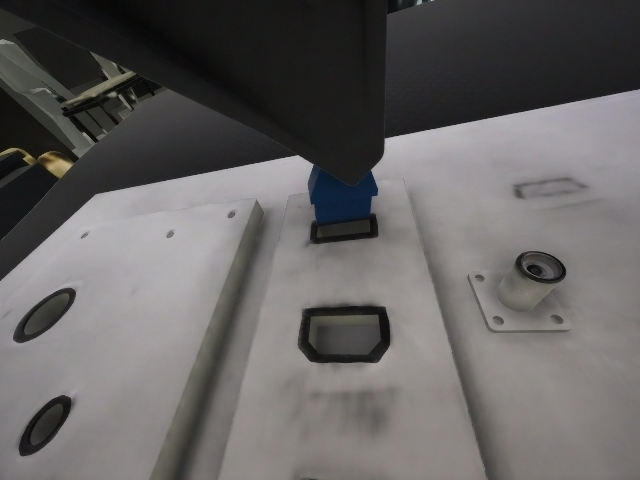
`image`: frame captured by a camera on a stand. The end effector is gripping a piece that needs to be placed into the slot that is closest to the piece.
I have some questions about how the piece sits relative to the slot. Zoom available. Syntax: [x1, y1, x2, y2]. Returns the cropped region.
[270, 150, 390, 270]
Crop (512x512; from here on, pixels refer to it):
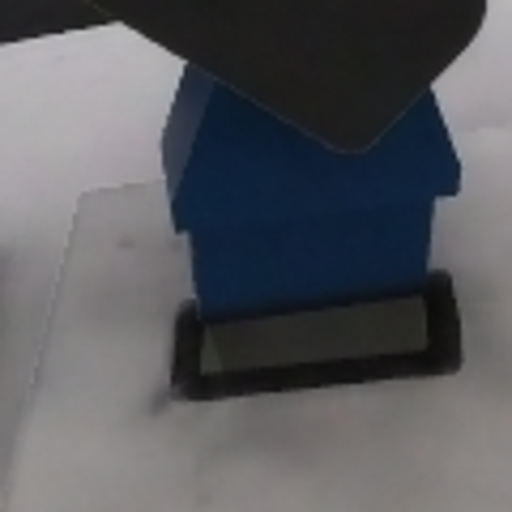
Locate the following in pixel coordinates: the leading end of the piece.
[306, 287]
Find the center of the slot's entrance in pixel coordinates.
[310, 330]
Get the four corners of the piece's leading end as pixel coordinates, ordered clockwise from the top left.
[192, 278], [404, 249], [425, 295], [201, 327]
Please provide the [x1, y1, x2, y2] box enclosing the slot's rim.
[196, 286, 428, 375]
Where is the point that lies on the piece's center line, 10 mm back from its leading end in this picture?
[305, 180]
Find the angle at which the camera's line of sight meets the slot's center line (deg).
44°
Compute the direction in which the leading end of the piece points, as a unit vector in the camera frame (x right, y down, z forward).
[0.07, 0.72, 0.69]
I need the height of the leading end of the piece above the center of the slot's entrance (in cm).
0.45 cm
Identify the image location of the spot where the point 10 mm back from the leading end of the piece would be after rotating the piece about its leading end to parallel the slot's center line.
[283, 190]
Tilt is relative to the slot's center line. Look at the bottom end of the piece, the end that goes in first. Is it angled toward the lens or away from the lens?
toward
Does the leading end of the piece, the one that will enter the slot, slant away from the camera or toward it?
toward
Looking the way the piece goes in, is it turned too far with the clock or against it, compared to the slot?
Against it
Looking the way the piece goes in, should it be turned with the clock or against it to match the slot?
With it
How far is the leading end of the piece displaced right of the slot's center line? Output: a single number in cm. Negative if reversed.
0.05
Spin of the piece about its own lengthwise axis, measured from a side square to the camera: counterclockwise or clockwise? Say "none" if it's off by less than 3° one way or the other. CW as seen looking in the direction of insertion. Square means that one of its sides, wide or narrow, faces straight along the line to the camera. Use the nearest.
counterclockwise
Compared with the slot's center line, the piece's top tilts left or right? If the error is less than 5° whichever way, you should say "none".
right
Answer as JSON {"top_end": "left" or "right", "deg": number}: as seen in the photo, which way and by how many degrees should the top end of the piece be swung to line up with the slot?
{"top_end": "left", "deg": 10}
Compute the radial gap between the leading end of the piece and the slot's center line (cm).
0.07 cm
